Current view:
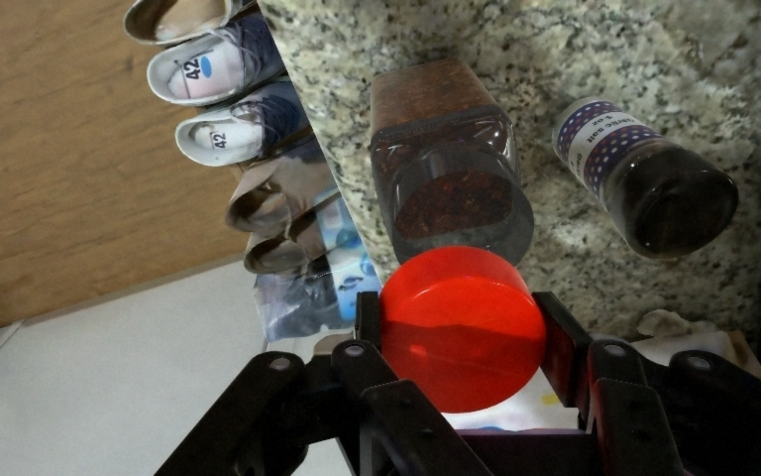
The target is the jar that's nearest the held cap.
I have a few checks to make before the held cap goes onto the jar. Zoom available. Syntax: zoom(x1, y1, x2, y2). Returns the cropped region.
zoom(250, 86, 640, 476)
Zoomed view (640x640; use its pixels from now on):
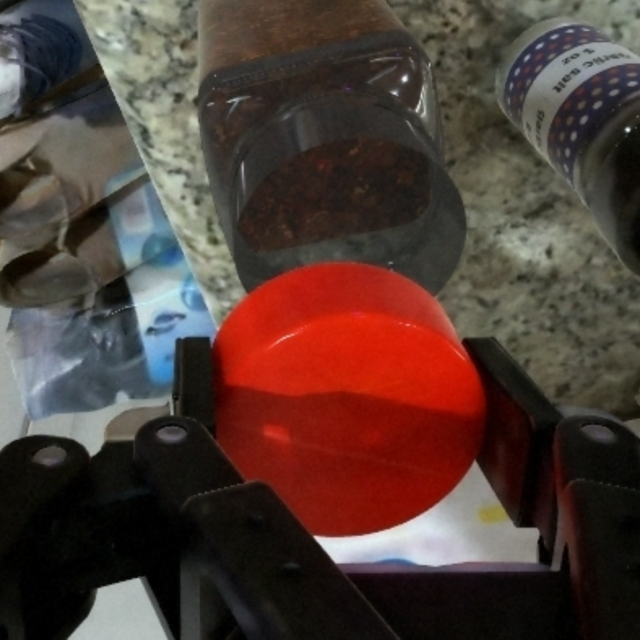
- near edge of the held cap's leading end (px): (301, 265)

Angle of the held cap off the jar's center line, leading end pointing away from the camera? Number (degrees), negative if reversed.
+6

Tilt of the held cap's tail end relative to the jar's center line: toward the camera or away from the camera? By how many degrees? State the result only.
6° toward
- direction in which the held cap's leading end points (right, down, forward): [-0.02, -0.44, 0.90]
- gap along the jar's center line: 11.4 mm
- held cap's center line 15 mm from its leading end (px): (343, 415)

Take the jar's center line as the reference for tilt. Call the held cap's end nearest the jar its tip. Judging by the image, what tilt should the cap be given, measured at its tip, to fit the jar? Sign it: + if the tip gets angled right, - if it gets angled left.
2°
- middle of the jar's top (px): (349, 246)

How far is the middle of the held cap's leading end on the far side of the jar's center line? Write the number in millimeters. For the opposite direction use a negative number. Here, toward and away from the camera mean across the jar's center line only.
+23.8

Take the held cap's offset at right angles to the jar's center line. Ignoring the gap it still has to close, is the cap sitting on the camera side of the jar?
No

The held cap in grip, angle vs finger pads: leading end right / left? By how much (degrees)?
0°
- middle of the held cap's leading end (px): (331, 372)
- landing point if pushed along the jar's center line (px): (324, 340)
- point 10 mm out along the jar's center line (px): (357, 272)
